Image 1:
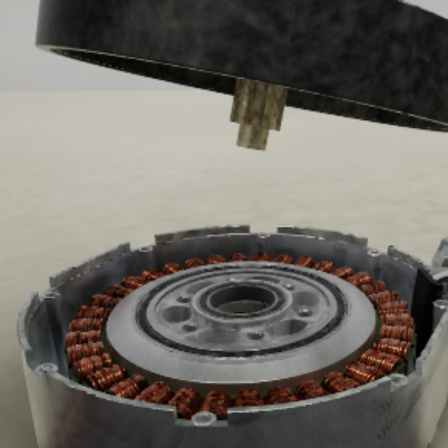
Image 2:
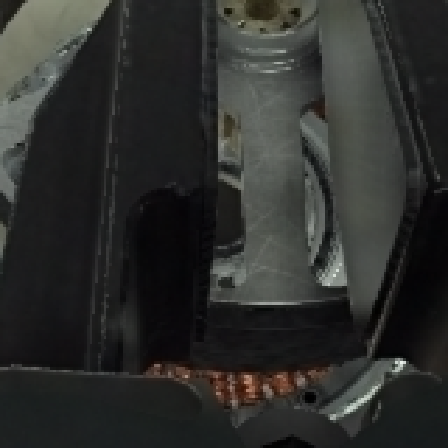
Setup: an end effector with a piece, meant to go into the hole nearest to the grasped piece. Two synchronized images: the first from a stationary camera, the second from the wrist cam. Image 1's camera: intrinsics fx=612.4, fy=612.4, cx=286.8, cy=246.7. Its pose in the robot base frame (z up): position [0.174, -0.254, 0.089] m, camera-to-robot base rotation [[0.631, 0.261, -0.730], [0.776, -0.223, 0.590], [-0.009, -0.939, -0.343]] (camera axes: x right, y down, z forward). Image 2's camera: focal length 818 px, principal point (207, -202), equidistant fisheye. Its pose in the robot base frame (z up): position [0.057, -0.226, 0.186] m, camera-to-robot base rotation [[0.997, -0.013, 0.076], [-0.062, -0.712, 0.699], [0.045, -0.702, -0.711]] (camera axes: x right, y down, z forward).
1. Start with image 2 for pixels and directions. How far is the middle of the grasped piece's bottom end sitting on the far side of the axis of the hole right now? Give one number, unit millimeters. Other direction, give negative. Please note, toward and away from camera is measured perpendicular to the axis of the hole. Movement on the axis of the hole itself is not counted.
2
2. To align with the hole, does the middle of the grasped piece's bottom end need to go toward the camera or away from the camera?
toward
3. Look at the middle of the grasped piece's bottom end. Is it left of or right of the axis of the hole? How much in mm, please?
3 mm right
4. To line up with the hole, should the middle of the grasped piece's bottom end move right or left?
left
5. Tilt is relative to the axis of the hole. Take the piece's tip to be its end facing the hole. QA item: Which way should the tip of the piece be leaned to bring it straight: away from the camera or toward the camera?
The tip should be leaned 14.0° away from the camera.
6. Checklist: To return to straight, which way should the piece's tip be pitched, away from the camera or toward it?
The tip should be pitched 14.0° away from the camera.
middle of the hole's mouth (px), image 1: (242, 298)
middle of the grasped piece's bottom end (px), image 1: (250, 148)
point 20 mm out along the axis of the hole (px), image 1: (239, 215)
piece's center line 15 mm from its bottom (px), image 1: (264, 74)
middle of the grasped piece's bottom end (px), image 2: (246, 139)
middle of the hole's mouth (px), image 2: (214, 209)
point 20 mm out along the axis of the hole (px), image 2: (220, 178)
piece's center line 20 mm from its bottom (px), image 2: (255, 57)
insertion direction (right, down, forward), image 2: [-0.04, 0.70, 0.71]
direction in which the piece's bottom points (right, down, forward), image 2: [-0.03, 0.86, 0.51]
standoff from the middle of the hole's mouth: 35 mm
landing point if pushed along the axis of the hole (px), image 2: (230, 201)
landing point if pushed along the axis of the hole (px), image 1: (255, 301)
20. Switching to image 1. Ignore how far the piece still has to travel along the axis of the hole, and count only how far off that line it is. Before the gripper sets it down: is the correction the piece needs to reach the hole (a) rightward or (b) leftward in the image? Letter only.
b
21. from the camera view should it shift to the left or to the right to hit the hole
to the left
